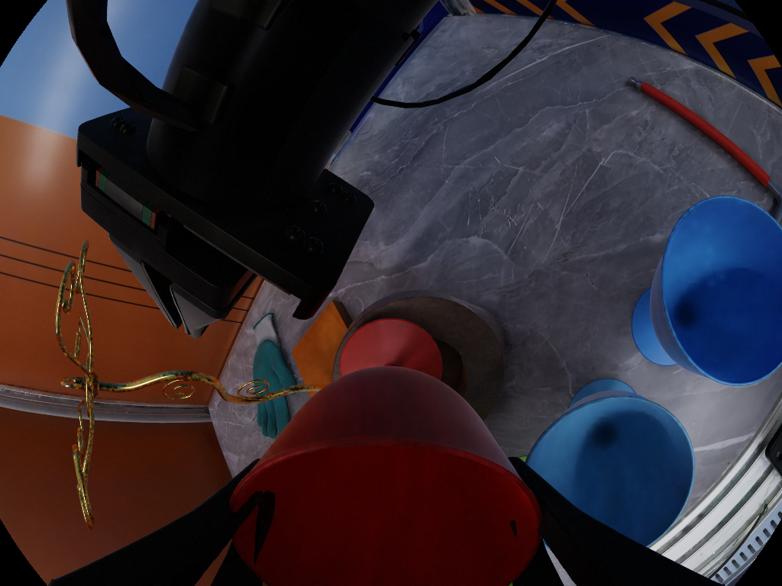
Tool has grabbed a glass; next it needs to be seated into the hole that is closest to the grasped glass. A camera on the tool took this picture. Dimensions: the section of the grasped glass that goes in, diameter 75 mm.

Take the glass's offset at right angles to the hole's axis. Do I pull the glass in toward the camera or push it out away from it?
Push it out away from the camera, 21.7 mm.
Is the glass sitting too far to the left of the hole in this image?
Yes
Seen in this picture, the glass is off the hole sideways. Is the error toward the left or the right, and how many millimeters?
Toward the left, 21.0 mm
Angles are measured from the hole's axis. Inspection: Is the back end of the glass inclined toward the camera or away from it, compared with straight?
The back end is inclined 5° toward the camera.
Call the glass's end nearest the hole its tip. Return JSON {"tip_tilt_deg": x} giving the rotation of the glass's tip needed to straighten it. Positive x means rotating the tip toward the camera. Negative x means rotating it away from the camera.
{"tip_tilt_deg": 5}
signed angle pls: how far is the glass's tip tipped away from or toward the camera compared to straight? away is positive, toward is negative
+5°
